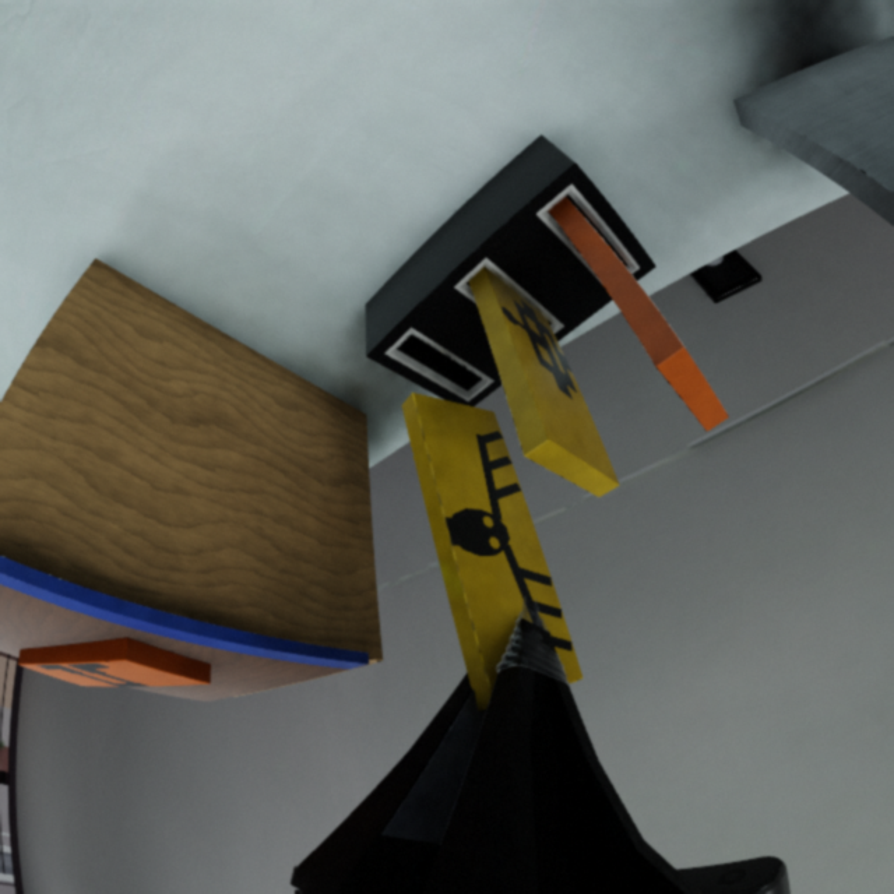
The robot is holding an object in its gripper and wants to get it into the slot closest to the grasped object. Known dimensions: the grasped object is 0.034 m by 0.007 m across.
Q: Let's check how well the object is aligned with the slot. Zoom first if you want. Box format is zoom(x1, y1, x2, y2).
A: zoom(190, 270, 660, 740)
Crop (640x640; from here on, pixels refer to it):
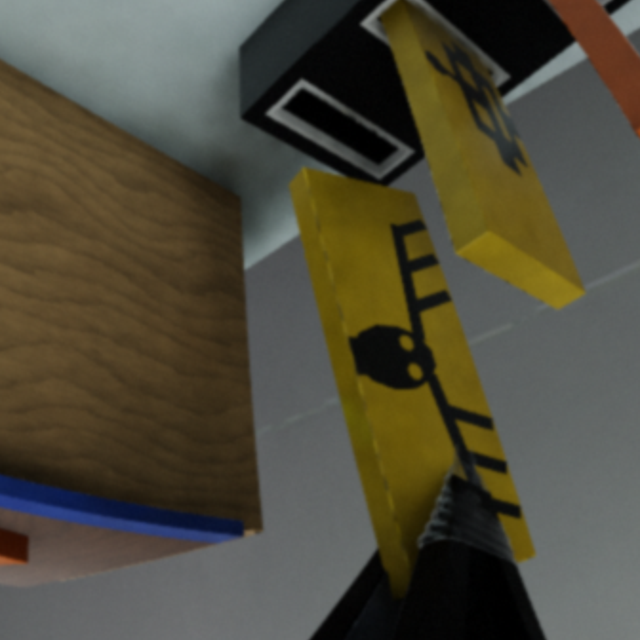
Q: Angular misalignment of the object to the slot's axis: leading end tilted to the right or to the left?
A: left
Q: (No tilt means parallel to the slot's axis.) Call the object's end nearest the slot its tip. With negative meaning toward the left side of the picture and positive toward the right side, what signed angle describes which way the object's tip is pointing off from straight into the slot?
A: -5°
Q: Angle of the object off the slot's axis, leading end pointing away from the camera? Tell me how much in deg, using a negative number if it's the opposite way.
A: -7
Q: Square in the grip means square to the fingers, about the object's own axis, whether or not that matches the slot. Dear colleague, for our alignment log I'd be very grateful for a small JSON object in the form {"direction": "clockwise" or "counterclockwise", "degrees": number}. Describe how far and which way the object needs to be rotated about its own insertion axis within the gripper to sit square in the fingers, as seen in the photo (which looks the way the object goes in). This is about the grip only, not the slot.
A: {"direction": "clockwise", "degrees": 6}
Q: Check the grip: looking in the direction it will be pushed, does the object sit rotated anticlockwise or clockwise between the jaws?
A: It sits rotated anticlockwise between the jaws.
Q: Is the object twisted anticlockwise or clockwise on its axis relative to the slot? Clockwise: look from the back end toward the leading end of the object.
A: anticlockwise
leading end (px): (354, 188)
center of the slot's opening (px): (344, 133)
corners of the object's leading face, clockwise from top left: (303, 165), (415, 192), (398, 208), (287, 184)
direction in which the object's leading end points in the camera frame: [-0.24, -0.83, 0.50]
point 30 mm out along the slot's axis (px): (361, 220)
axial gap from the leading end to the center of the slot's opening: 19.7 mm
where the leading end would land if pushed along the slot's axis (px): (343, 133)
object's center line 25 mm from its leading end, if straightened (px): (371, 272)
